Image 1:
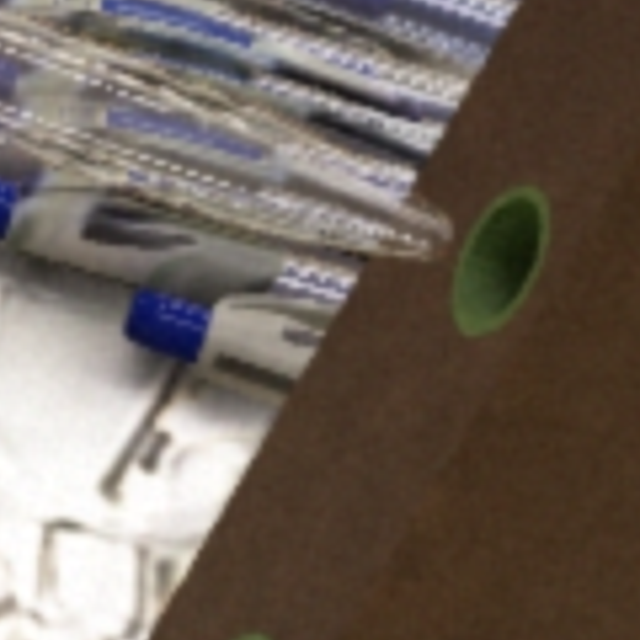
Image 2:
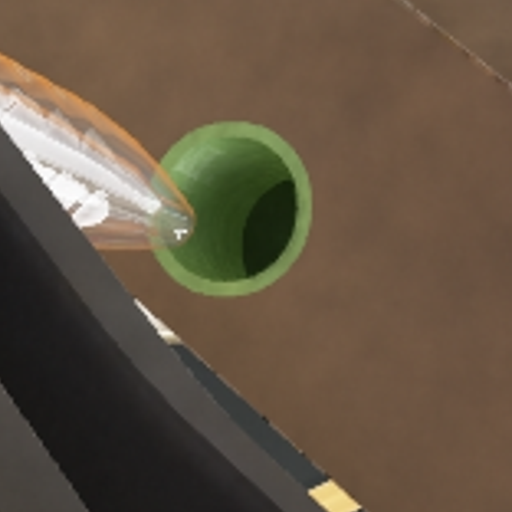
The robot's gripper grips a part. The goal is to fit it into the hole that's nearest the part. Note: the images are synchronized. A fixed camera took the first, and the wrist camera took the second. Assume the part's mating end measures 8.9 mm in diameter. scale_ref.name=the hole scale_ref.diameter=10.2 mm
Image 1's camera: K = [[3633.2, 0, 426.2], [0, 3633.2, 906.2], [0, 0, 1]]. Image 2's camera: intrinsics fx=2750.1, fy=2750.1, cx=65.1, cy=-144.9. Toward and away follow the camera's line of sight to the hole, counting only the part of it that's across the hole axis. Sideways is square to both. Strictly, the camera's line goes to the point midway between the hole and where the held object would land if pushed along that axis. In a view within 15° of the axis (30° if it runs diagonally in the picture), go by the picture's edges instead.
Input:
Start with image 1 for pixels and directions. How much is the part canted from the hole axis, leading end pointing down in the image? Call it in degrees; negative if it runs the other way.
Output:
-4.5
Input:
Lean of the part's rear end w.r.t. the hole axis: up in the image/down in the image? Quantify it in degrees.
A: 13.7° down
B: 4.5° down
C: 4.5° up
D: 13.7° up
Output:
B
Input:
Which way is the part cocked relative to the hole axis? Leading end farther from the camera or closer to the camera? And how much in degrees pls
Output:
Closer, 0.5°
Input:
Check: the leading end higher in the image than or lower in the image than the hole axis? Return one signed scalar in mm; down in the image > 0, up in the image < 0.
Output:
0.4
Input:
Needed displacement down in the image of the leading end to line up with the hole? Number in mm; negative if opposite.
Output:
-0.4
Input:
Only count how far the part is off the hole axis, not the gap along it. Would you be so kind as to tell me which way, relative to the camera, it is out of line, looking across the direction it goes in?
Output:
Toward the camera
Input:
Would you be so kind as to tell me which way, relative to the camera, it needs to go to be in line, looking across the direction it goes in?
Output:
Away from the camera
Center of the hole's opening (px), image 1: (499, 260)
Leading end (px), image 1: (439, 238)
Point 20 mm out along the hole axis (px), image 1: (285, 158)
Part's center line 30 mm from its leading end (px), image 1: (86, 107)
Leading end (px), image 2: (171, 222)
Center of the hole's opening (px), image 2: (227, 208)
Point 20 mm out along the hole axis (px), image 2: (120, 159)
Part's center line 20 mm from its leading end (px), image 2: (35, 159)
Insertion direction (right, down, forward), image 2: [0.39, 0.27, 0.88]
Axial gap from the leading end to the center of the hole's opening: 6.8 mm
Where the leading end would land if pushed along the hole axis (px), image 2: (206, 237)
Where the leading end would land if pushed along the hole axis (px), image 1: (511, 272)
